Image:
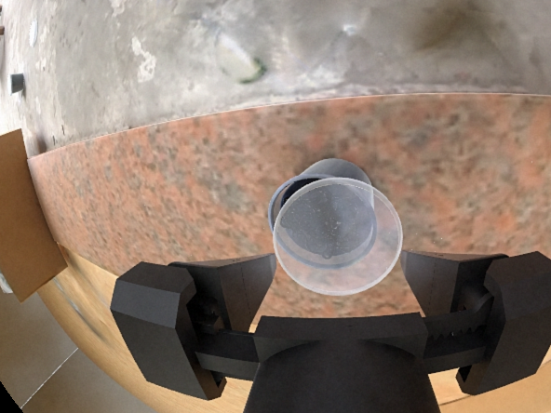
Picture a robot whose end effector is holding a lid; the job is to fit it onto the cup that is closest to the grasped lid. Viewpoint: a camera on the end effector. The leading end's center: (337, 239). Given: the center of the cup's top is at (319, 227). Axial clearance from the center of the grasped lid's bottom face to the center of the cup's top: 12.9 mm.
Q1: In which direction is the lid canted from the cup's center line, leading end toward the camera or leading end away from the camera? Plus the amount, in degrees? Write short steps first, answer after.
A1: Leading end at (337, 239)
10 mm back along its center line: (337, 246)
If it were straight, that would be at (334, 249)
The difference has a component of 2.9 px toward the camera
At about 1.28 px/mm, that's 2.9 / 1.28 = 2.3 mm
Its back end leans asin(2.3 / 10) = 13° that way, so its leading end points away from the camera
So: 13 degrees away
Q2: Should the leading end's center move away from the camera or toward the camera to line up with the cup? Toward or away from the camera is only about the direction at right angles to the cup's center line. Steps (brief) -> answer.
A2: Leading end at (337, 239), cup at (319, 227)
Gap along the axis ≈ 12.9 mm
Pushed straight on, it lands at (341, 229)
Its miss has a component of 6.7 px toward the camera
Scale that way ≈ 1.19 px/mm
Offset = 6.7 / 1.19 = 5.6 mm
So: Away
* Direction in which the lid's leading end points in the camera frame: [0.04, -0.16, 0.99]
